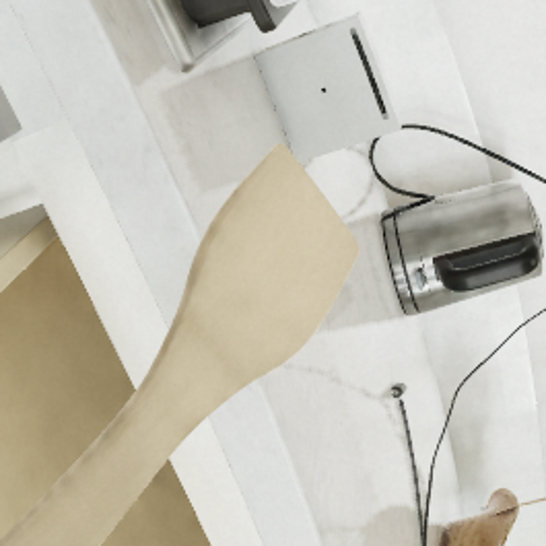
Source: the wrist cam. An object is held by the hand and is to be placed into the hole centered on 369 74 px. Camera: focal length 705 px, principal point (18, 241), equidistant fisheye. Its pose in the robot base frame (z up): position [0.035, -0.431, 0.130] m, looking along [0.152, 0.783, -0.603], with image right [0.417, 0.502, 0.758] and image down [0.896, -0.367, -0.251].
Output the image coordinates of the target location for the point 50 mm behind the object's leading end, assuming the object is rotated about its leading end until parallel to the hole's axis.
(305, 237)
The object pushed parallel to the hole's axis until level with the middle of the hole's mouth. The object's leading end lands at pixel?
(358, 95)
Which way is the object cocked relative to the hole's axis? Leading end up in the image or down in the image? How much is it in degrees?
Up, 17°
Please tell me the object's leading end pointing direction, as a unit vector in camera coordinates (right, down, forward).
[0.65, -0.56, 0.51]
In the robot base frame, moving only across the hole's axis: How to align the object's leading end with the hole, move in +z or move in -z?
+z
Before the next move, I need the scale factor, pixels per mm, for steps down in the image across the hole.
1.4
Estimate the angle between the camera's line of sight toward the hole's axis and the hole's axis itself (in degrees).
9°
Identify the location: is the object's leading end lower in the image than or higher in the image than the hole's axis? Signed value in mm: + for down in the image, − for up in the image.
17.2
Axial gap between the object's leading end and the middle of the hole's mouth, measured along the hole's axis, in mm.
Hard to tell from nearly end-on: about 205 to 259 mm. A look from the side would settle it.
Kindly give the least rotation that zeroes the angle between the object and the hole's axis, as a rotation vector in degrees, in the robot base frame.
[-19, 0, -9]
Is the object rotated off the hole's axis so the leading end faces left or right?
Right
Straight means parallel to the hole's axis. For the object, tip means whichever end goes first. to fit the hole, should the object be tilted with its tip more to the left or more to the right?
left
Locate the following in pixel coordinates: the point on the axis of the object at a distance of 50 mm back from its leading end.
(274, 264)
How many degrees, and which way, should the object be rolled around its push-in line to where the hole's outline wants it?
16° clockwise.
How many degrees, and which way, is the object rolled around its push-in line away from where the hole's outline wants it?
16° counterclockwise.
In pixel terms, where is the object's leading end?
(322, 194)
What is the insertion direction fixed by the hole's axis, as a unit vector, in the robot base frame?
[0.00, 1.00, 0.00]
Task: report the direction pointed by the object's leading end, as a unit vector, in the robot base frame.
[-0.16, 0.93, 0.32]
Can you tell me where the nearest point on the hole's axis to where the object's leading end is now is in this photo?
(342, 159)
